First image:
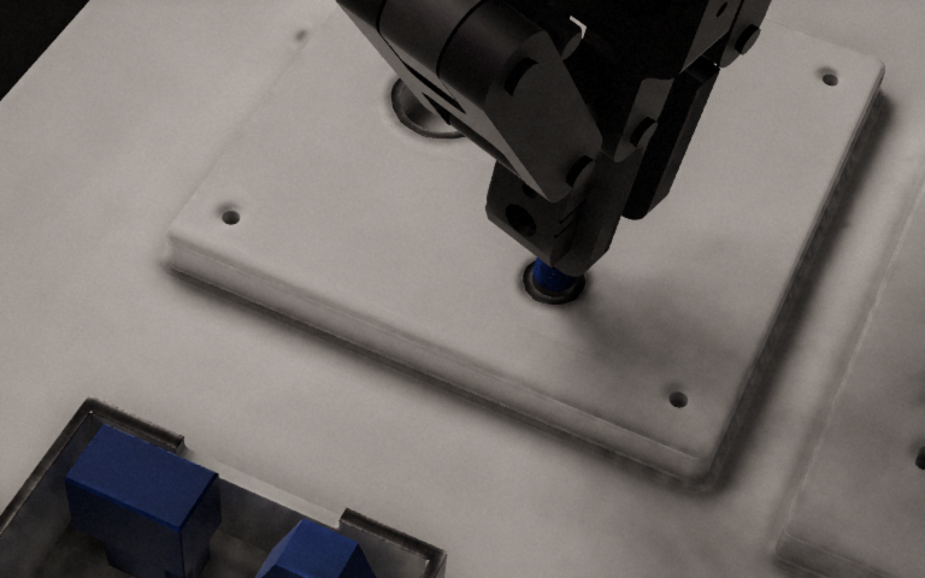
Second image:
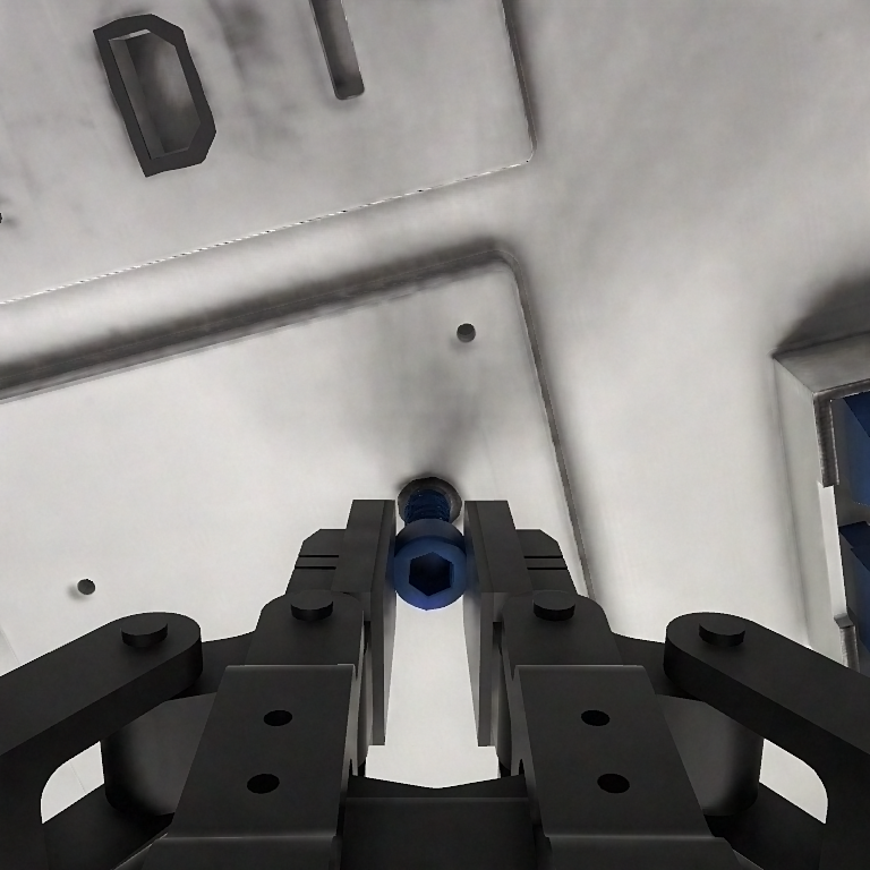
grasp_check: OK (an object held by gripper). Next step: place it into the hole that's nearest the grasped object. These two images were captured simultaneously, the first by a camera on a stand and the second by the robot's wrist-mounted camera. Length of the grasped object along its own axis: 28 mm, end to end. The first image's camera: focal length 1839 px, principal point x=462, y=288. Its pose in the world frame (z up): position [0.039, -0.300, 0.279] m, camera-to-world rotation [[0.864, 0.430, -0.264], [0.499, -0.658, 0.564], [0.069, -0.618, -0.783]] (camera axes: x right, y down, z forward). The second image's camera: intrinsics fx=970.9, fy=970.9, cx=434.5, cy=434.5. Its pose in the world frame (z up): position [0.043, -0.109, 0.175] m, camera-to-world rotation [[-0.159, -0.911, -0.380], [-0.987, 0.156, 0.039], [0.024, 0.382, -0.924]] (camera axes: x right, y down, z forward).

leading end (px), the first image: x=554, y=274
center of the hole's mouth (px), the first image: x=553, y=279
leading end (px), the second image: x=427, y=509
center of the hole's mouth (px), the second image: x=429, y=505
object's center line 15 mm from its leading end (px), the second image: x=428, y=541
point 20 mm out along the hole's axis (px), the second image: x=431, y=559
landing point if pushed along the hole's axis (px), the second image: x=427, y=506
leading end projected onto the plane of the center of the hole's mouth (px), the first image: x=554, y=278
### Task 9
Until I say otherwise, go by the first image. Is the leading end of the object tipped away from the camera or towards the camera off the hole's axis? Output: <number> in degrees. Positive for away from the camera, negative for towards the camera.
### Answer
3
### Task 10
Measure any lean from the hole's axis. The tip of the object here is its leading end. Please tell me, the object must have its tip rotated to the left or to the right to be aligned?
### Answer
To the right.
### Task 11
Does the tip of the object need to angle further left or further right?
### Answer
Further right
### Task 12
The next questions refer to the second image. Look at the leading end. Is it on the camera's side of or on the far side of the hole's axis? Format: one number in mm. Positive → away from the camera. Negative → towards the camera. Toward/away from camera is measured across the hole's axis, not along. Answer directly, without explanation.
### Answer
0.2
